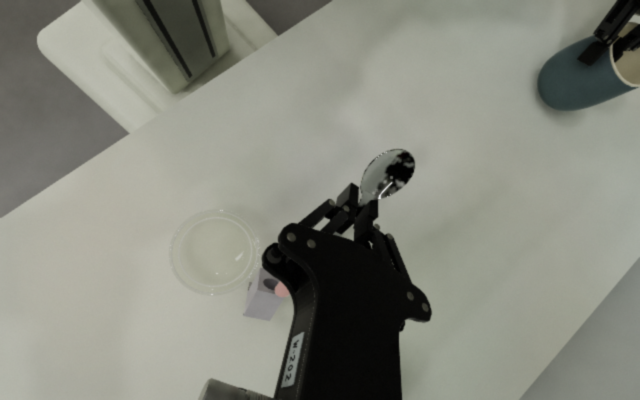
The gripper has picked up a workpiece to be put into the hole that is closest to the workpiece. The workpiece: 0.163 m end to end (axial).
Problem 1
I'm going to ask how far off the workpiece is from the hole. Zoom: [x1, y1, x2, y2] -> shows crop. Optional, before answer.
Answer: [210, 250, 310, 350]
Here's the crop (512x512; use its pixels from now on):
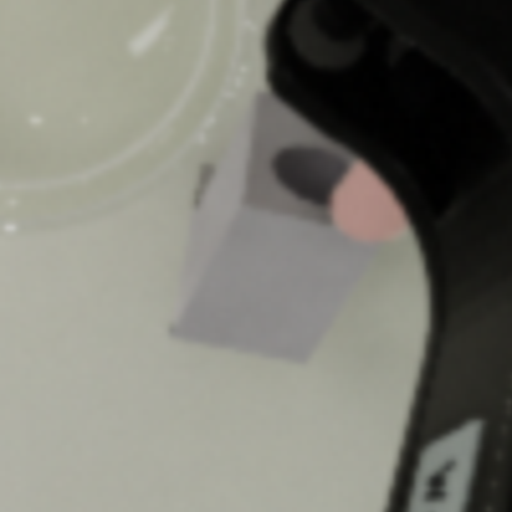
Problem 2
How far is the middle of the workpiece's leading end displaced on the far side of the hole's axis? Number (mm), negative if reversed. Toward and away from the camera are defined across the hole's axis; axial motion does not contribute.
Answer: -6.7
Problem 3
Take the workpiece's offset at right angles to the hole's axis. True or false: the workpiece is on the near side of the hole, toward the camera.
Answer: True
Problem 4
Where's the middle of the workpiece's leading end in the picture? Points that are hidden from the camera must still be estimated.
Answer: (354, 226)
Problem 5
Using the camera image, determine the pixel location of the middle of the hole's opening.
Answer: (317, 175)
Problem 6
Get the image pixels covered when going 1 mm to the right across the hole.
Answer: 5.6
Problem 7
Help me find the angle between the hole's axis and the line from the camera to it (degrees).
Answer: 41°
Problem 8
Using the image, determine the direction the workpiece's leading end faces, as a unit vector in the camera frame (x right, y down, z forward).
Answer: [-0.53, 0.67, 0.52]
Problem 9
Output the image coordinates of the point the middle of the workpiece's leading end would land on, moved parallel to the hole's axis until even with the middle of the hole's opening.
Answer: (351, 232)
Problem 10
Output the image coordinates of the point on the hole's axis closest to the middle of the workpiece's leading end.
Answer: (320, 169)
